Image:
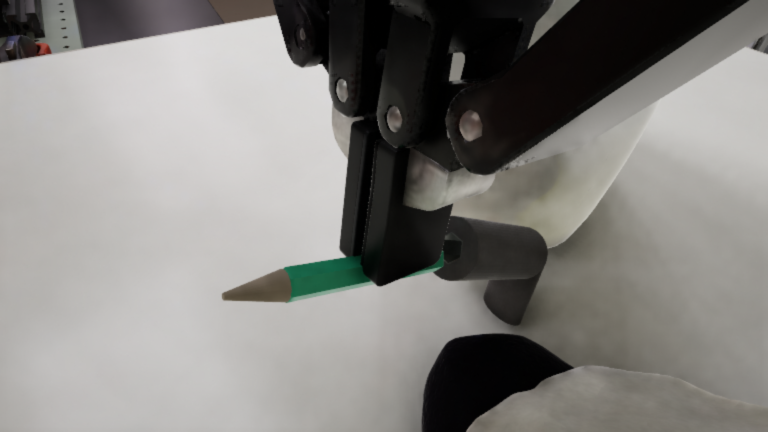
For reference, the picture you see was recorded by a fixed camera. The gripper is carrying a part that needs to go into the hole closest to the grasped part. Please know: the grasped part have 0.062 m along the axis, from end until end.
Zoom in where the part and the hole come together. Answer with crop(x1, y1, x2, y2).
crop(420, 210, 520, 310)
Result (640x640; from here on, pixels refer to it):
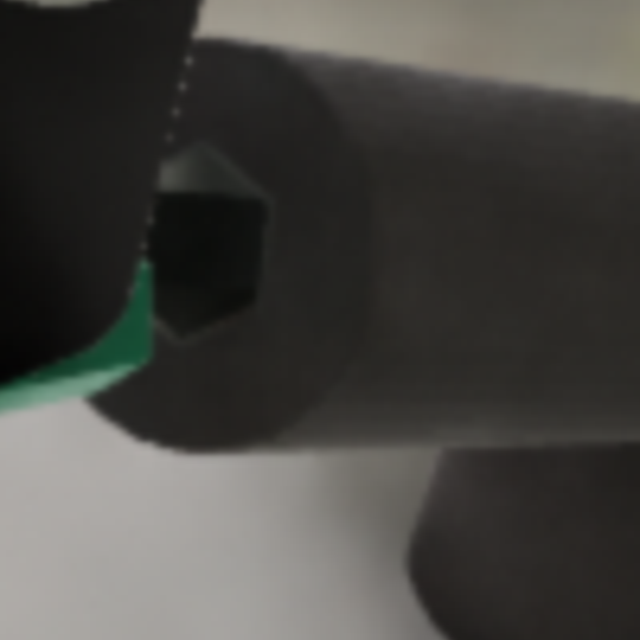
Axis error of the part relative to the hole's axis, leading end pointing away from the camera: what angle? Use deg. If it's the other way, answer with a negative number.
-11
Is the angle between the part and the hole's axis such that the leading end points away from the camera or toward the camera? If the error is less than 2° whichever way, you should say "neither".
Toward
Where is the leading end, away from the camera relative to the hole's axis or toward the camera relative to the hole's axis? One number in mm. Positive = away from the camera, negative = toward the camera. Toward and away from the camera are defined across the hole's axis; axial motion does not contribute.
-1
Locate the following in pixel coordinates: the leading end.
[98, 301]
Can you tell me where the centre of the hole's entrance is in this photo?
[191, 243]
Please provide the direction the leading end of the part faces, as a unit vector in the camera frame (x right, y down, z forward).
[0.78, -0.08, 0.62]
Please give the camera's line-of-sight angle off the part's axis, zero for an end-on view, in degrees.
47
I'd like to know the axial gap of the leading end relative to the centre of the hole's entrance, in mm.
8
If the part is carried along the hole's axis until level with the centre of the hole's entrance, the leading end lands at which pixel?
[197, 305]
